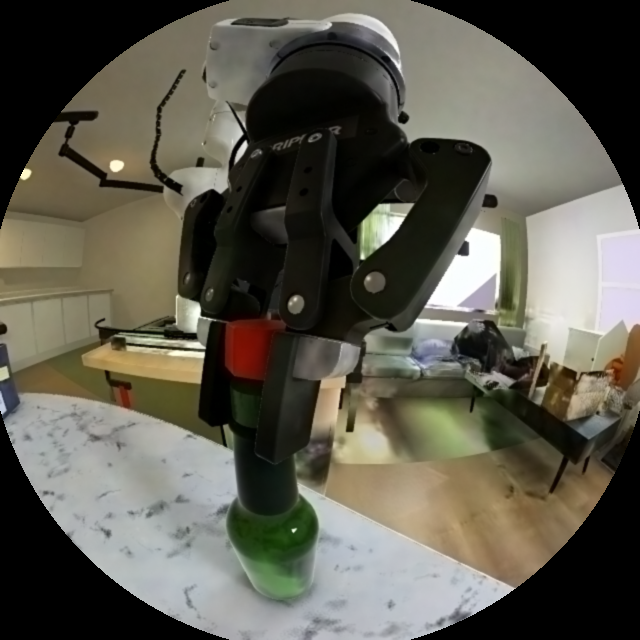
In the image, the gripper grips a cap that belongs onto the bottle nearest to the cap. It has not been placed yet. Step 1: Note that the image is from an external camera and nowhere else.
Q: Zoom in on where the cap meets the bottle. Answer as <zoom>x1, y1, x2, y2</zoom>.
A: <zoom>200, 310, 330, 440</zoom>
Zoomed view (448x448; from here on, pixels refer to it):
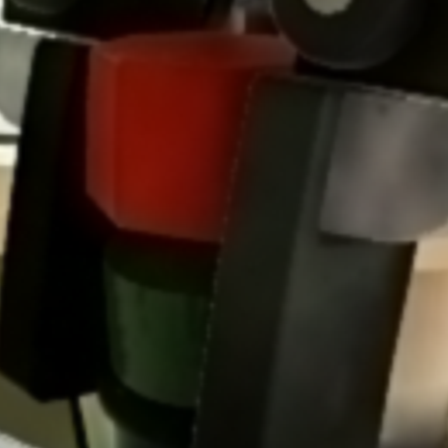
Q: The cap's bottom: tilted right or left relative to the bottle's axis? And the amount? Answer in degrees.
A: Left, 0.3°
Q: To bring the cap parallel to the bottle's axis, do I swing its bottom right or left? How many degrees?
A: Right, 0.3°
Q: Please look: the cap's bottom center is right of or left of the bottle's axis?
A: Right
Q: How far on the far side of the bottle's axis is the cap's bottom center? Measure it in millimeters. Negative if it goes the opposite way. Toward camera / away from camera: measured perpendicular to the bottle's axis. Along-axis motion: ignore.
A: 2.0
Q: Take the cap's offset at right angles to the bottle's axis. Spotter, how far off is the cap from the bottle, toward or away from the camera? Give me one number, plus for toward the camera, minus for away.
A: -2.0 mm
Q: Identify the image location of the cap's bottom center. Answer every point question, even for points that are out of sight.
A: (214, 195)
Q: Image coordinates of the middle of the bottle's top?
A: (206, 248)
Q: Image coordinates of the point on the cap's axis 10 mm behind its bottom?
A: (214, 94)
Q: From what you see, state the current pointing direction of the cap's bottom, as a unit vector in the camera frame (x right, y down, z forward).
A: [-0.06, 0.99, 0.12]
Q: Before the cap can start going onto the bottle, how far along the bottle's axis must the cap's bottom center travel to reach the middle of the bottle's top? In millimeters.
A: 4.8 mm
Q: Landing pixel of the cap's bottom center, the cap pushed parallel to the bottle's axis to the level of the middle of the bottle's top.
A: (215, 240)
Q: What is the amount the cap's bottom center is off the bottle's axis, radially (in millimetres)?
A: 2.2 mm
